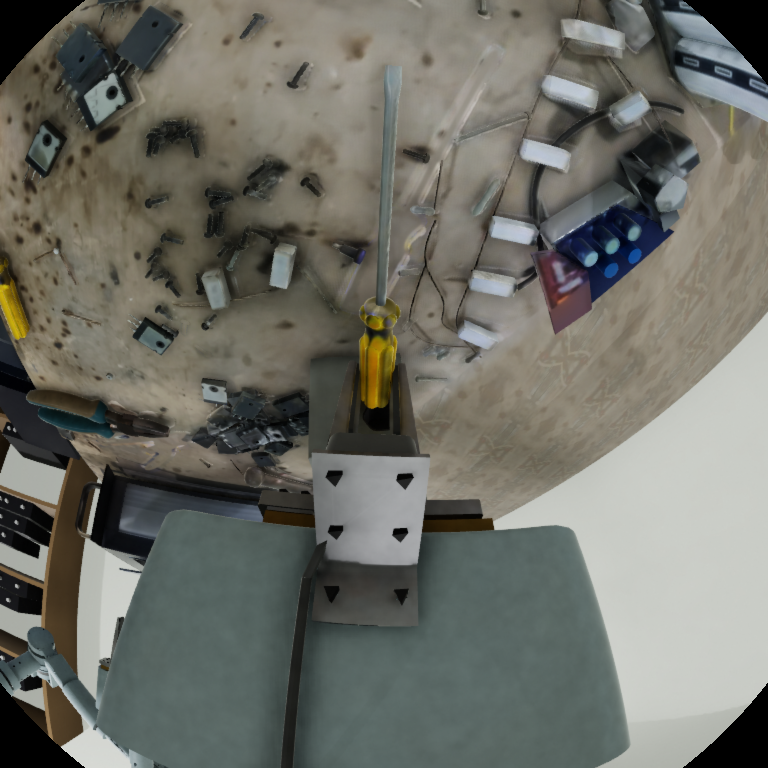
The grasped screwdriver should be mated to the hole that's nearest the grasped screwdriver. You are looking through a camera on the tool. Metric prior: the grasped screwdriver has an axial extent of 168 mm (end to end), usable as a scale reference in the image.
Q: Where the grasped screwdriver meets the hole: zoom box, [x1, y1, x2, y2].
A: [270, 280, 440, 450]
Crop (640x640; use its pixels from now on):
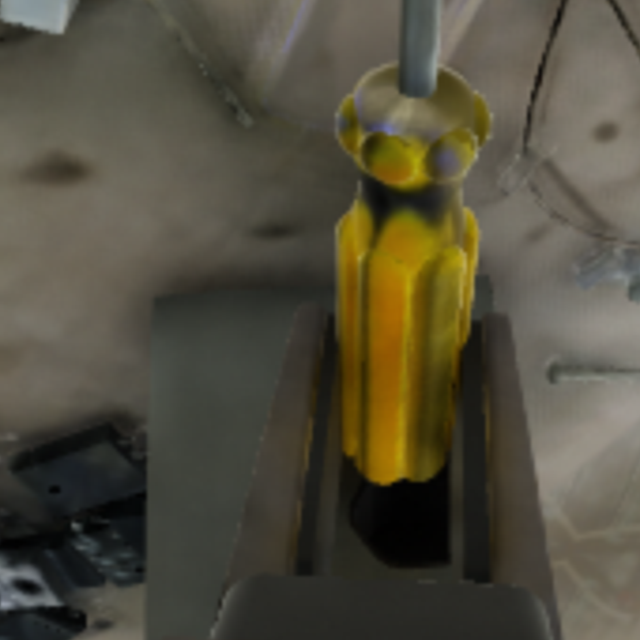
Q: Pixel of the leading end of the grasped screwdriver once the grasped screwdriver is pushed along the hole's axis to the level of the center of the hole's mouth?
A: (395, 480)
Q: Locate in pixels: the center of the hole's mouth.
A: (418, 511)
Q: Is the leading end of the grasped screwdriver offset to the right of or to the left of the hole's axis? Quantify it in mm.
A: 3.8 mm left
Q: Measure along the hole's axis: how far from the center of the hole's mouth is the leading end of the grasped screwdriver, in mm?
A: 9.2 mm
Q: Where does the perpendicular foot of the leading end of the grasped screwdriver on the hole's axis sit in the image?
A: (419, 478)
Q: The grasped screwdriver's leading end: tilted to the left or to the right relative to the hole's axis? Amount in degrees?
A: 1° left
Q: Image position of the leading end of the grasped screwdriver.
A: (396, 447)
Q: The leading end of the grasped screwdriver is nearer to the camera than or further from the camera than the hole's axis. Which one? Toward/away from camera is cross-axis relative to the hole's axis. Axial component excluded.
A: further
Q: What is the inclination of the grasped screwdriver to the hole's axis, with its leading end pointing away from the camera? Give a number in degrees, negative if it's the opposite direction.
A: -1
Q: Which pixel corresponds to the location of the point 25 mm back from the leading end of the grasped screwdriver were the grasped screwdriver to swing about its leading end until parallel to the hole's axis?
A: (399, 344)
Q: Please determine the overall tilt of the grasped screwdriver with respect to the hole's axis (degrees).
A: 1
